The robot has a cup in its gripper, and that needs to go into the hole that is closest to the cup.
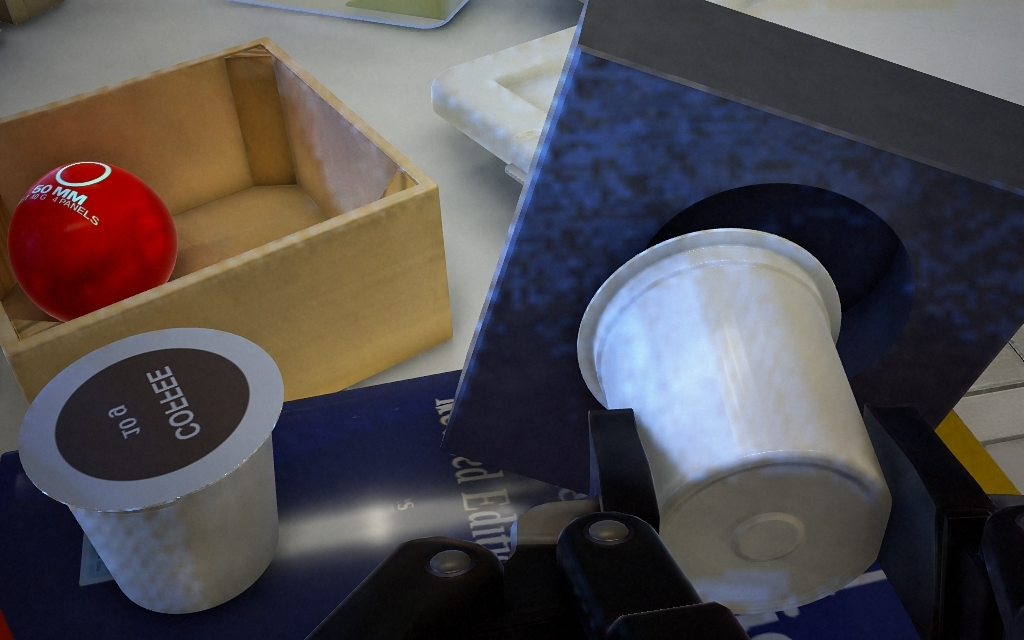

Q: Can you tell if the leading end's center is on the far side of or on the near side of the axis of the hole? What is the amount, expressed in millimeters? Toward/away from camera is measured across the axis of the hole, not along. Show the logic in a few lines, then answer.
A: Leading end at (707, 338), hole at (769, 299)
Gap along the axis ≈ 5.1 mm
Pushed straight in, it lands at (708, 319)
Its miss has a component of 20.4 px to the far side
Scale that way ≈ 4.18 px/mm
Offset = 20.4 / 4.18 = 4.9 mm
Final answer: 4.9 mm to the far side

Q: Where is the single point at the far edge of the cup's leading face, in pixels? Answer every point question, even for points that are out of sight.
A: (710, 430)

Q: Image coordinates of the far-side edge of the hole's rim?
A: (766, 397)

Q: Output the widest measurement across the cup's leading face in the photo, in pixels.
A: 267

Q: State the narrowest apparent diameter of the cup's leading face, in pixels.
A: 197

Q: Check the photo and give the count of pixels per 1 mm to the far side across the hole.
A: 4.3

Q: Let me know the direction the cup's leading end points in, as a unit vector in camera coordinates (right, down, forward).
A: [-0.04, -0.63, 0.77]

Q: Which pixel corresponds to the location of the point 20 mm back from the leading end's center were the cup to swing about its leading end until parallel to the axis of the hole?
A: (705, 417)
